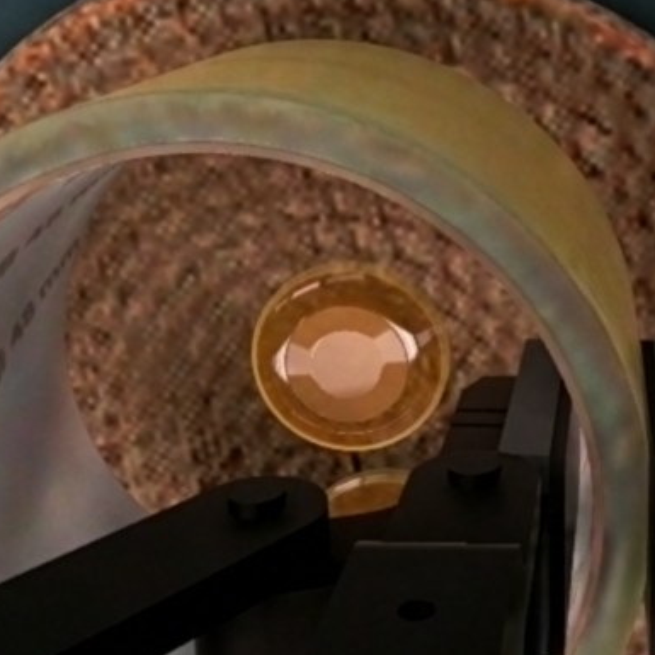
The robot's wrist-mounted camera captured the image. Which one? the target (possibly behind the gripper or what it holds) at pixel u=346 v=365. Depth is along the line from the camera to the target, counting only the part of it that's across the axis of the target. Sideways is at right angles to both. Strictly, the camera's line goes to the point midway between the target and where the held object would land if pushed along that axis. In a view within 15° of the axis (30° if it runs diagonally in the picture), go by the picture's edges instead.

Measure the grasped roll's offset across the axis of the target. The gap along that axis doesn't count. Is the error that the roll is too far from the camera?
No
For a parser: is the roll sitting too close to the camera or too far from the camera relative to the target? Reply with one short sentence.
It is too close to the camera.
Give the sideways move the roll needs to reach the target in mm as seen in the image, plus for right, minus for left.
+3 mm
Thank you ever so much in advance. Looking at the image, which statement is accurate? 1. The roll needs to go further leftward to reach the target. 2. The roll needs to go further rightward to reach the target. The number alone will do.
2
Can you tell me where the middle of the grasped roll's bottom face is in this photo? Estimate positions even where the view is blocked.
[330, 345]
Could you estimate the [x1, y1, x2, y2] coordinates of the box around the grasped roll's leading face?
[22, 41, 635, 623]
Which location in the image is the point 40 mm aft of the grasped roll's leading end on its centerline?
[256, 464]
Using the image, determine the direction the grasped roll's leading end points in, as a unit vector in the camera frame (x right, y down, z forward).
[0.00, -0.19, 0.98]
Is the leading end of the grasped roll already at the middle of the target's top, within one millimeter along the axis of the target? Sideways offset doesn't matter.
No
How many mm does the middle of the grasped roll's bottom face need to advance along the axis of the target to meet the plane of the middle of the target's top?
6 mm
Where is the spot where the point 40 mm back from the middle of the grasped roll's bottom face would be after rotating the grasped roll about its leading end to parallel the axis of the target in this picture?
[255, 465]
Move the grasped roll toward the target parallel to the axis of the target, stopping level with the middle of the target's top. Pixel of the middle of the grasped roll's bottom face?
[339, 331]
